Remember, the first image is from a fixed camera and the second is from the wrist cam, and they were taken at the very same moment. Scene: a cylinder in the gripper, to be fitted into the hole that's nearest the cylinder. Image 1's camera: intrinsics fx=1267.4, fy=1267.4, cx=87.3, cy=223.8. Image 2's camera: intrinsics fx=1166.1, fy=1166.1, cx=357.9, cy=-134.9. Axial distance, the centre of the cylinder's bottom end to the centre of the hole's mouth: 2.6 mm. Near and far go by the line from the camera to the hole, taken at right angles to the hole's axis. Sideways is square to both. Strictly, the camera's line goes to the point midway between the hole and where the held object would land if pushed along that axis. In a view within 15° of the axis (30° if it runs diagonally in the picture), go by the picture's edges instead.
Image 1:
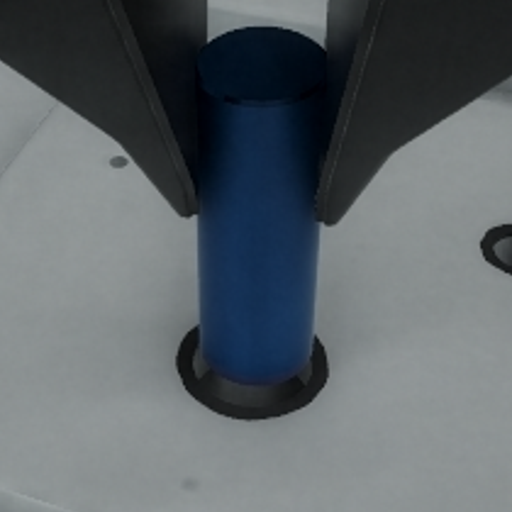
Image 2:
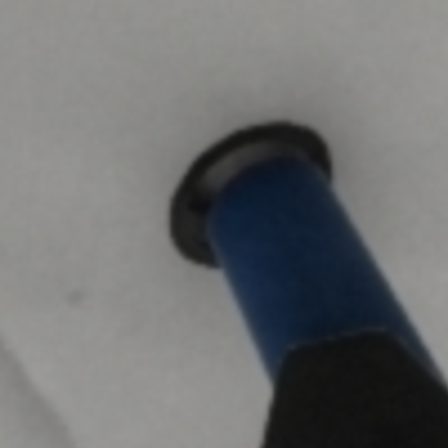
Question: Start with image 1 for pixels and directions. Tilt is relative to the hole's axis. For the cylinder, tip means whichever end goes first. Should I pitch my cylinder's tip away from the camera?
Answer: No.
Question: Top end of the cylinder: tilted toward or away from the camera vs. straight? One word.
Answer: toward
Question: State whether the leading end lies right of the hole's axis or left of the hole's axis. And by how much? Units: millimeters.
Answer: right, 0.4 mm
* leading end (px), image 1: (255, 345)
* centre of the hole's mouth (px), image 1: (252, 362)
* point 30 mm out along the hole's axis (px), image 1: (258, 202)
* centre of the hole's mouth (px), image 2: (253, 198)
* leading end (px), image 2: (268, 207)
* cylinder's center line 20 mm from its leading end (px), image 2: (328, 325)
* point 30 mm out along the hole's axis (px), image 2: (357, 375)
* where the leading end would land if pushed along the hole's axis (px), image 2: (260, 194)
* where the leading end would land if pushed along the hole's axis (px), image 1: (255, 358)
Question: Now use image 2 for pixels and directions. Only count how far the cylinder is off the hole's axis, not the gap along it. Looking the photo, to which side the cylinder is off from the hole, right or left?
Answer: Right
